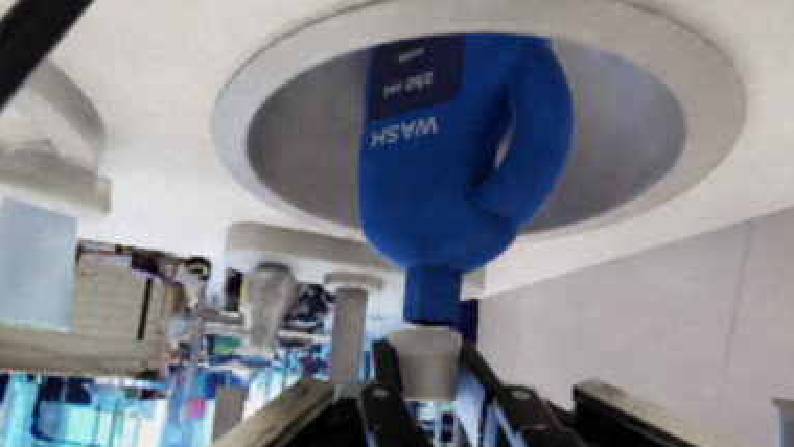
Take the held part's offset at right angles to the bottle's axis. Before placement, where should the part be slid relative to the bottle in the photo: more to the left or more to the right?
It should be slid more to the right.

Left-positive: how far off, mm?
2.0 mm

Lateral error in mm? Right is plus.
-2.0 mm

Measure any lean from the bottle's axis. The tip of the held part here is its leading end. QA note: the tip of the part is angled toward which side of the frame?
Left

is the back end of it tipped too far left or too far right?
right
